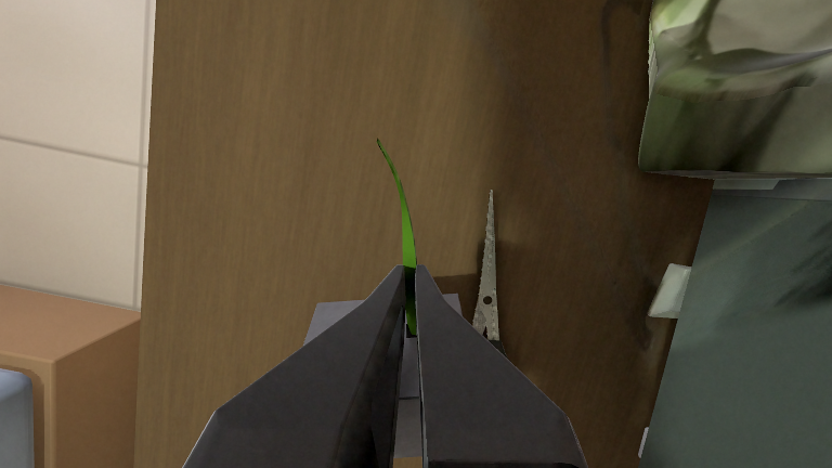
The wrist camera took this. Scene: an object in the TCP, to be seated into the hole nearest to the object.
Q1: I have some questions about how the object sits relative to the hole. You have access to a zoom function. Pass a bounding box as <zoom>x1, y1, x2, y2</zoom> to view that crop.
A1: <zoom>340, 280, 460, 400</zoom>
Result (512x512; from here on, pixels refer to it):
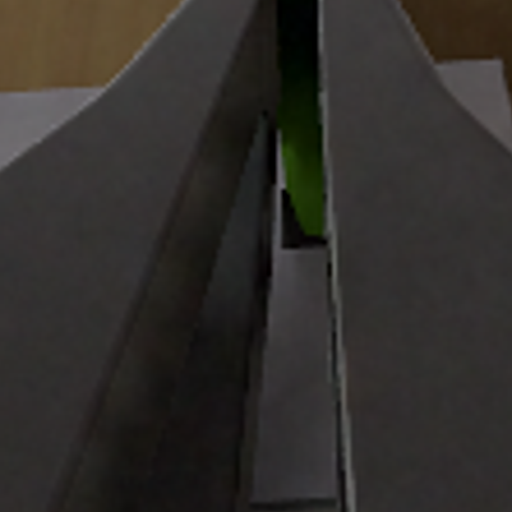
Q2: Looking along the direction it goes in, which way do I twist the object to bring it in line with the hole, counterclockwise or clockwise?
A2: Twist it 10° counterclockwise.
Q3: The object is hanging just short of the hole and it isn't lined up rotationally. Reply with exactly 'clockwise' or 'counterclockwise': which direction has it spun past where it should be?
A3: clockwise
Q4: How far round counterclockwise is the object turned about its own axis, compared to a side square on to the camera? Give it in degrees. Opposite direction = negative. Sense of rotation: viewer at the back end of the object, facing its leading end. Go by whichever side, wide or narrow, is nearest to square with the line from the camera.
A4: -13
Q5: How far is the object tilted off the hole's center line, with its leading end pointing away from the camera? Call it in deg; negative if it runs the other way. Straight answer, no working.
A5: 1
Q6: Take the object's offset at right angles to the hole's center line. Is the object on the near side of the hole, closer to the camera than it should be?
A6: Yes
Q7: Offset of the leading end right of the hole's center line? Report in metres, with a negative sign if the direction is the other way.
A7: -0.0022
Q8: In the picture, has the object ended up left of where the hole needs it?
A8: Yes
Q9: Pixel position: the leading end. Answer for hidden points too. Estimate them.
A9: (316, 227)
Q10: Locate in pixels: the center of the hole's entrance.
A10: (337, 214)
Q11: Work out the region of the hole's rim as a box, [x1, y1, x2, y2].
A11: [280, 181, 397, 249]
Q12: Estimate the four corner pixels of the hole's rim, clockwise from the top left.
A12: (280, 188), (391, 181), (397, 242), (280, 249)
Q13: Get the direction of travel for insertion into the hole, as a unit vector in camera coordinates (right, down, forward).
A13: [0.07, 0.84, 0.53]
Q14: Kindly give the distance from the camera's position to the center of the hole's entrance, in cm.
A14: 14.0 cm
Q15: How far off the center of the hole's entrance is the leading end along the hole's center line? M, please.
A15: 0.0021 m
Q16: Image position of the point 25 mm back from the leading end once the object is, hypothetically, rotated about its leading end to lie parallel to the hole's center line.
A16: (296, 38)
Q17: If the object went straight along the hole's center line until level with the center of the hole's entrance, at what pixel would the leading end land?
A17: (318, 241)
